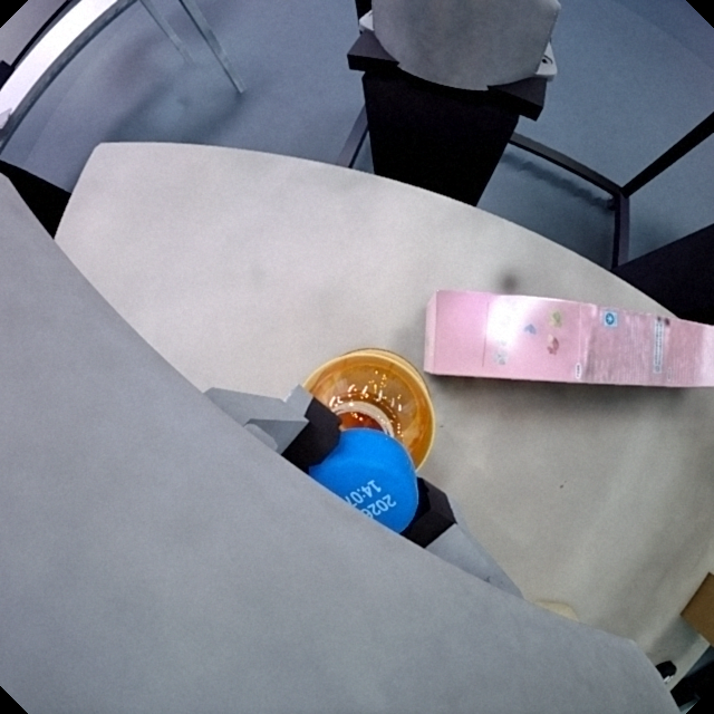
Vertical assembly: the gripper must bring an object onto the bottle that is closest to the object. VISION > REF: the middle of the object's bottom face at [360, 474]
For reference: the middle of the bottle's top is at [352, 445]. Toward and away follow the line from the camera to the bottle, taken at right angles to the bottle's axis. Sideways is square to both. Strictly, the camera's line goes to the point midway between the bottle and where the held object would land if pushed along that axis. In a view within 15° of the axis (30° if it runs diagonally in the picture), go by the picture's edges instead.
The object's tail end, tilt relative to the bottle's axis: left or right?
right
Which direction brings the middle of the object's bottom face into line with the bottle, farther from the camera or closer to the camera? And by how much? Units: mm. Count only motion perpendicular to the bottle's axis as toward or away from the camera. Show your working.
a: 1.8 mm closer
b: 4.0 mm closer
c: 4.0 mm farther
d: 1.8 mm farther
Leading end at [360, 474], bottle at [352, 445]
Gap along the axis ≈ 16.8 mm
Pushed straight on, it lands at [365, 456]
Its miss has a component of 5.6 px farther from the camera
Scale that way ≈ 3.05 px/mm
Offset = 5.6 / 3.05 = 1.8 mm
=> a
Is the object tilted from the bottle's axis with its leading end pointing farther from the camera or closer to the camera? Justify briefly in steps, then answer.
Leading end at [360, 474]
10 mm back along its center line: [359, 497]
If it were straight, that would be at [356, 488]
The difference has a component of 8.2 px farther from the camera
At about 3.82 px/mm, that's 8.2 / 3.82 = 2.1 mm
Its tail end leans asin(2.1 / 10) = 12° that way, so its leading end points closer to the camera
=> closer
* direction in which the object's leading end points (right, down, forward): [0.04, -0.24, 0.97]
